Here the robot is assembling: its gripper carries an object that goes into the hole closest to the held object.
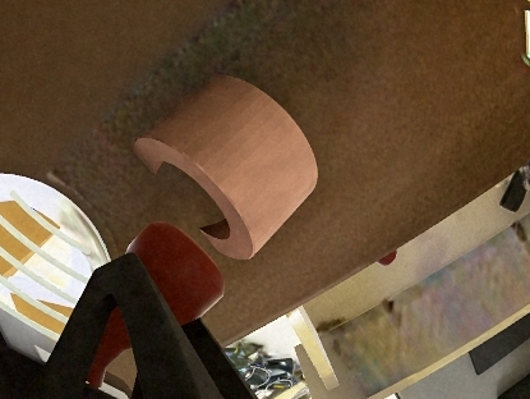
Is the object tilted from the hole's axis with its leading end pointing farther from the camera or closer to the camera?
closer
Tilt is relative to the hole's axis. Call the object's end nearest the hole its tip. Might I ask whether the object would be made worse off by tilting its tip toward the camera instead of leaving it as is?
Yes
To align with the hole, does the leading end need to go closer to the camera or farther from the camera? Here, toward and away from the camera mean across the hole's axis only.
farther
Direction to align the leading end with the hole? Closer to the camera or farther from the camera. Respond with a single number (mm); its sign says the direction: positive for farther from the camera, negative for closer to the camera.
7
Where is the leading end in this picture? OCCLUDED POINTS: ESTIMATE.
x=197, y=248
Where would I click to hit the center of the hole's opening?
x=190, y=201
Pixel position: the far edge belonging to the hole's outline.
x=181, y=213
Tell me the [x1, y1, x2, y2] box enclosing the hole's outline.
[152, 160, 230, 239]
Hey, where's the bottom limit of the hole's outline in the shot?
x=227, y=238
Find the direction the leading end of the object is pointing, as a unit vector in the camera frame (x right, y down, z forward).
[0.70, -0.71, 0.06]
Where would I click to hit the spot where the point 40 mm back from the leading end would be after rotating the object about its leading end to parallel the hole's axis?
x=104, y=341
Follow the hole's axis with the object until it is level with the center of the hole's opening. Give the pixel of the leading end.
x=222, y=223
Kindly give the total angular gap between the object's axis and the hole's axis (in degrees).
9.0°
